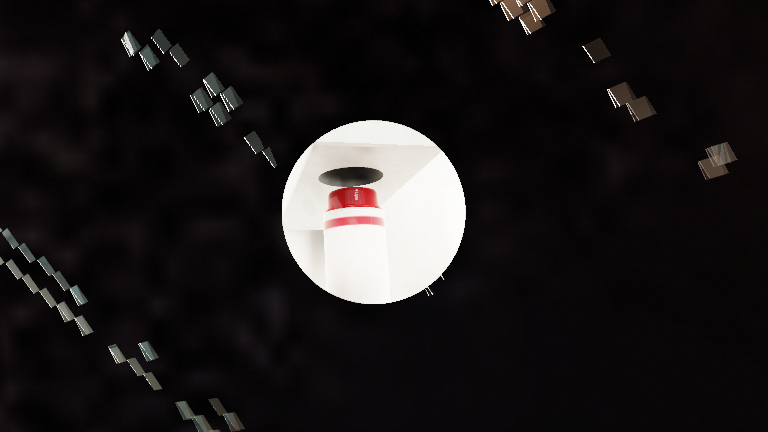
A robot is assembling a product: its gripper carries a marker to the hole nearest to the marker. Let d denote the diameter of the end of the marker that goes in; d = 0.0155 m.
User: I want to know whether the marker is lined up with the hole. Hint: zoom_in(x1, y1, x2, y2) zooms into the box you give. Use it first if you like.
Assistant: zoom_in(270, 160, 450, 340)
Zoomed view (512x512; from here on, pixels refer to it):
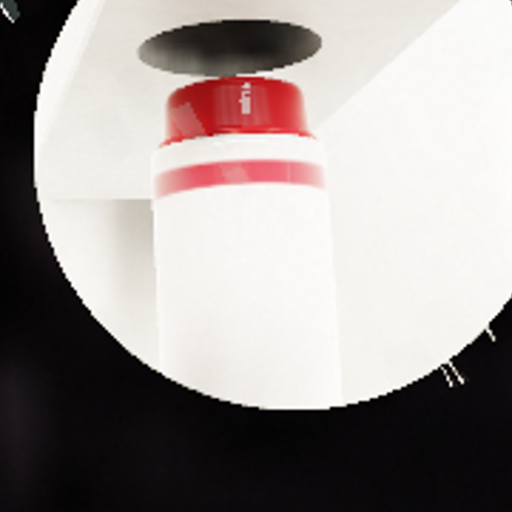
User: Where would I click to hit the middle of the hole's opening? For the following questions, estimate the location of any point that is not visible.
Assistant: [230, 49]
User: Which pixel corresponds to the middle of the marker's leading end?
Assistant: [235, 91]
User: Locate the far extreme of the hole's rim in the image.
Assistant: [232, 75]
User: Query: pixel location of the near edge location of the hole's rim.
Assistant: [228, 19]
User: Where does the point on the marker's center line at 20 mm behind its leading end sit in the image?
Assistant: [248, 314]
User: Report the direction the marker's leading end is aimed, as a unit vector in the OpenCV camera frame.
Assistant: [-0.07, -0.98, 0.20]
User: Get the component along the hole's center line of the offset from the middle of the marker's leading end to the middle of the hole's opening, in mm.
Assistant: 2.8 mm
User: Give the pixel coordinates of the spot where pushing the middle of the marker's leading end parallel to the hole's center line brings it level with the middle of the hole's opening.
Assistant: [233, 61]
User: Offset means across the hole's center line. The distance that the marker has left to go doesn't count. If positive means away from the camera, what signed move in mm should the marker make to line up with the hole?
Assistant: -3.4 mm
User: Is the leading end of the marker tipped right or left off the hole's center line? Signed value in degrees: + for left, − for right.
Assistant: 0
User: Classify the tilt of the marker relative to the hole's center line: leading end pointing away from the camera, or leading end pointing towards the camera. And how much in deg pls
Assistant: Towards, 1 degree
